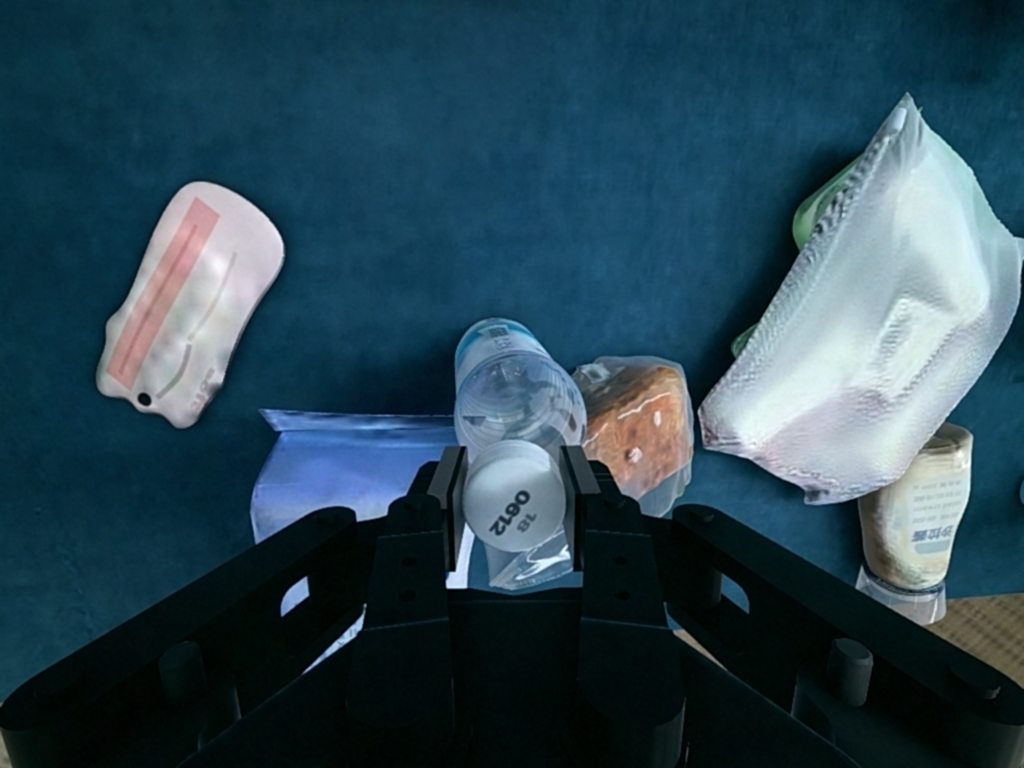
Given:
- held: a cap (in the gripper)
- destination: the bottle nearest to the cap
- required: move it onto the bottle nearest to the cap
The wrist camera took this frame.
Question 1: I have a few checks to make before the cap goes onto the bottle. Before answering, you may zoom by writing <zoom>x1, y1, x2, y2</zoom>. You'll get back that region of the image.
<zoom>340, 340, 600, 600</zoom>
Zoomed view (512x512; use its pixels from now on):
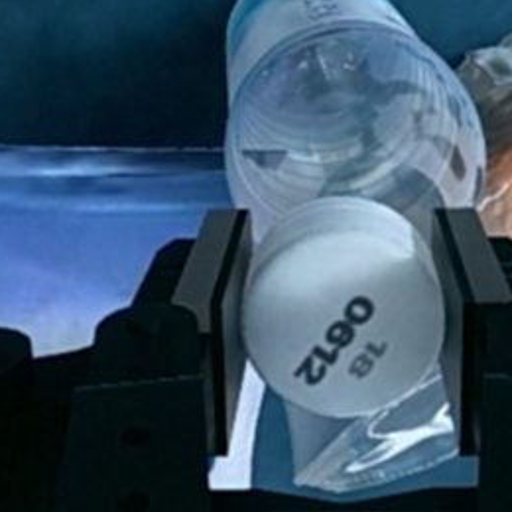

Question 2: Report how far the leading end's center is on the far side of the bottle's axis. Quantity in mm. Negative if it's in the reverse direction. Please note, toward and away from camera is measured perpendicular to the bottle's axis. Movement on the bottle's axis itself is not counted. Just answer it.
-5.1

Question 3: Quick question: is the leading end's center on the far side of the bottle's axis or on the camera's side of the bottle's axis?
camera's side

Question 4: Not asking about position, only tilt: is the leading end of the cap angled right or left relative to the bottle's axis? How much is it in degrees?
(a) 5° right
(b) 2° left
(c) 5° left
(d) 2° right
a

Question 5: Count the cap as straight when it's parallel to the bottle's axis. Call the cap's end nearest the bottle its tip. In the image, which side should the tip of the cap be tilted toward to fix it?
Left

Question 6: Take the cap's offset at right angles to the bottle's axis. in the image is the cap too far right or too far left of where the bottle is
too far left

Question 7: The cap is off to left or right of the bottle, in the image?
Left

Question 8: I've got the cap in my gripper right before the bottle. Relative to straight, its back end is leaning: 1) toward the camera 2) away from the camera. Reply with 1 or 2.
1

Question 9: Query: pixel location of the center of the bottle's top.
(392,256)

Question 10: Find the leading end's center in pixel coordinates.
(341,282)

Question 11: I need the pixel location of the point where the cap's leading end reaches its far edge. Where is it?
(367,363)

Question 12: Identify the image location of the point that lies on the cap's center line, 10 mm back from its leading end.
(342,309)

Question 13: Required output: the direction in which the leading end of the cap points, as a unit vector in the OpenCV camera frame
[0.00, -0.22, 0.98]

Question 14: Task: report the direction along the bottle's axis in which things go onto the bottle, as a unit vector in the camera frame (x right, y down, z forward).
[-0.13, -0.30, 0.95]

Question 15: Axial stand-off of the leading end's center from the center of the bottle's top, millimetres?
12.0 mm

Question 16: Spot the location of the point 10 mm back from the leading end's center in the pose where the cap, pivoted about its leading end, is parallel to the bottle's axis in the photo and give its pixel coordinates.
(350,314)

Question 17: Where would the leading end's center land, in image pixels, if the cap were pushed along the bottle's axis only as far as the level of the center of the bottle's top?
(332,248)

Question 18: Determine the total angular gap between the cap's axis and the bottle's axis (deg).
9
